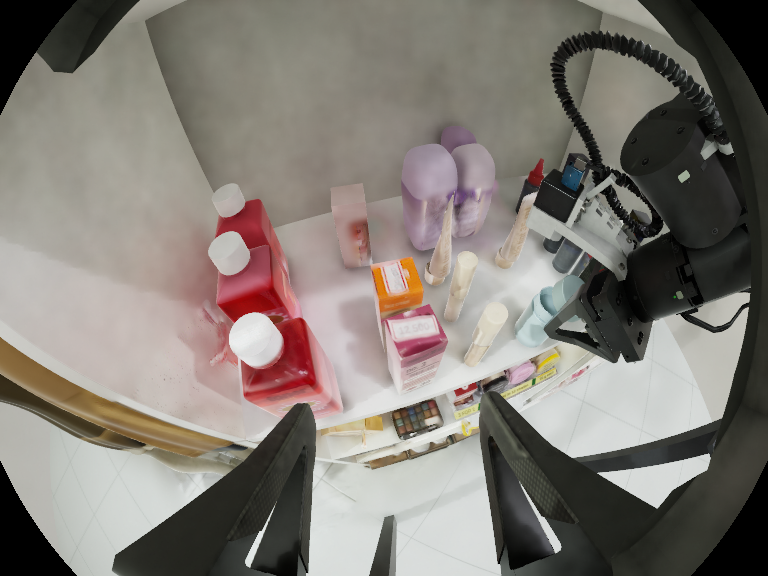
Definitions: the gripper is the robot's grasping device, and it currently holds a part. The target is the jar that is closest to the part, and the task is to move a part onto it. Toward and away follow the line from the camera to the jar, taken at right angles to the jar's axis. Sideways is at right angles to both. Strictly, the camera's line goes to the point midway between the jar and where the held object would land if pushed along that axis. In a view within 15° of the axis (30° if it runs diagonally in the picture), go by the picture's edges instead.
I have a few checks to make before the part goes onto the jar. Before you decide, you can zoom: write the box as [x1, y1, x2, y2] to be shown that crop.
[500, 250, 600, 350]
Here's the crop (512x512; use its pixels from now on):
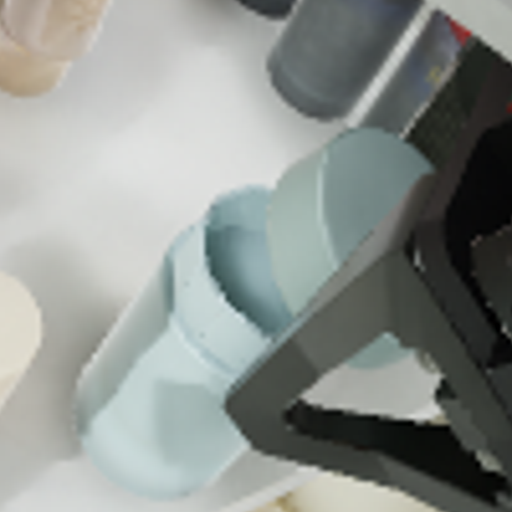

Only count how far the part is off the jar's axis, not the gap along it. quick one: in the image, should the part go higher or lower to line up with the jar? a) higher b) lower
a

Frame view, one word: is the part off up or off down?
down

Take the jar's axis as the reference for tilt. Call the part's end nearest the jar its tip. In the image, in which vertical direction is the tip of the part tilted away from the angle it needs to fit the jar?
Up

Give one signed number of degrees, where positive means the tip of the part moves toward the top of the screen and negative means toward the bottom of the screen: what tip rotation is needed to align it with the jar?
-18

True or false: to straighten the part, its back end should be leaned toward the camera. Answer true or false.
true

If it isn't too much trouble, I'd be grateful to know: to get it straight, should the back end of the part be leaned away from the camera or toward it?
Toward

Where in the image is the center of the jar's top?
(279, 263)

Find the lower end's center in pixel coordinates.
(342, 263)

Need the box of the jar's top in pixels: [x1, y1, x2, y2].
[198, 184, 357, 345]

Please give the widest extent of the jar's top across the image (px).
181

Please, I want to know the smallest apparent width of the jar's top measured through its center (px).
135

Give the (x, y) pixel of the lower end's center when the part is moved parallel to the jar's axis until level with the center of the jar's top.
(320, 290)
